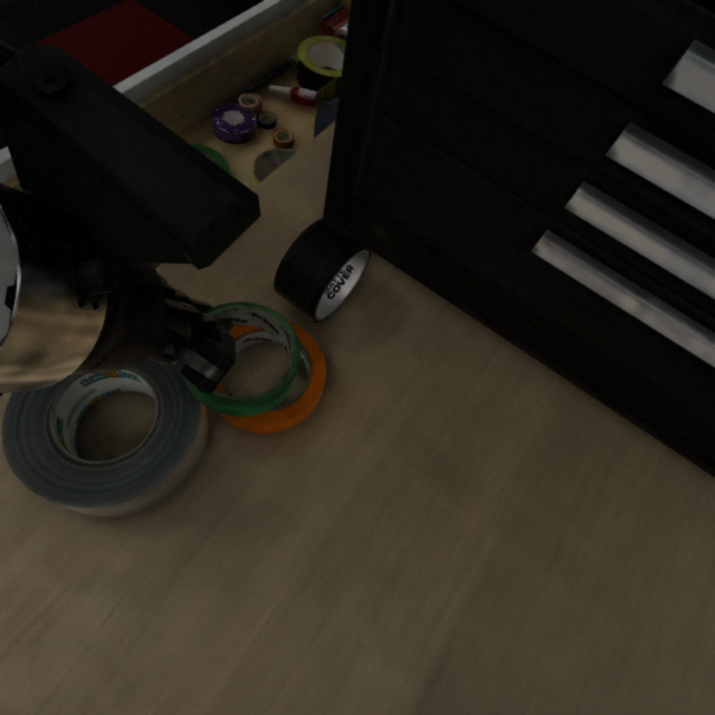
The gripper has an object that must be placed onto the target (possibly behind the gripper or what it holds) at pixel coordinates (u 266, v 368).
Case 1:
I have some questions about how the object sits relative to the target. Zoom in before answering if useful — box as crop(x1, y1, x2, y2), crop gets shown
crop(100, 260, 420, 580)
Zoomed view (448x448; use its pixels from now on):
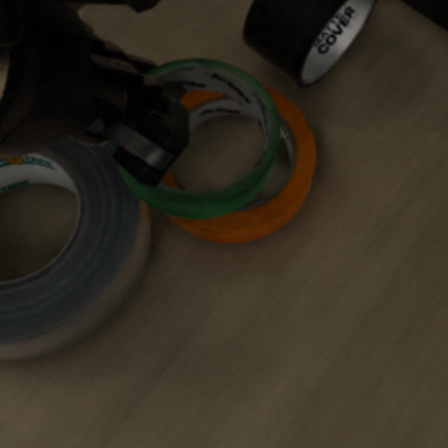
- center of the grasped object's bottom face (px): (198, 146)
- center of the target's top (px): (232, 151)
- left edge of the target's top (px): (144, 158)
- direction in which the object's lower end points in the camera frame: [-0.21, 0.45, 0.87]
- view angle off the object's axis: 26.1°
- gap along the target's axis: 33.3 mm
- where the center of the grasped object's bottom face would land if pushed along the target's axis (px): (201, 168)
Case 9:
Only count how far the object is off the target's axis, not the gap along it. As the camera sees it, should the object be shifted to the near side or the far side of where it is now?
the far side
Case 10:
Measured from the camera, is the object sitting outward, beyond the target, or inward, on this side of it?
Inward
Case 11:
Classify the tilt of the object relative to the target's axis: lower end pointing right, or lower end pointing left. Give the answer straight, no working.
left
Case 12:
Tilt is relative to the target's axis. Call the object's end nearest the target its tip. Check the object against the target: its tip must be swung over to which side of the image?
Right
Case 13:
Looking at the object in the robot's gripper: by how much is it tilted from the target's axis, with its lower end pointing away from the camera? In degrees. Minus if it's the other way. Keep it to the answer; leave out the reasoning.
-1.3
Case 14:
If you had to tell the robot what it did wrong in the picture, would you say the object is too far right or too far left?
I'd say it's too far left.
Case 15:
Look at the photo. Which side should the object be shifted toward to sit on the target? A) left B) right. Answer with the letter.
B
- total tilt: 3.4°
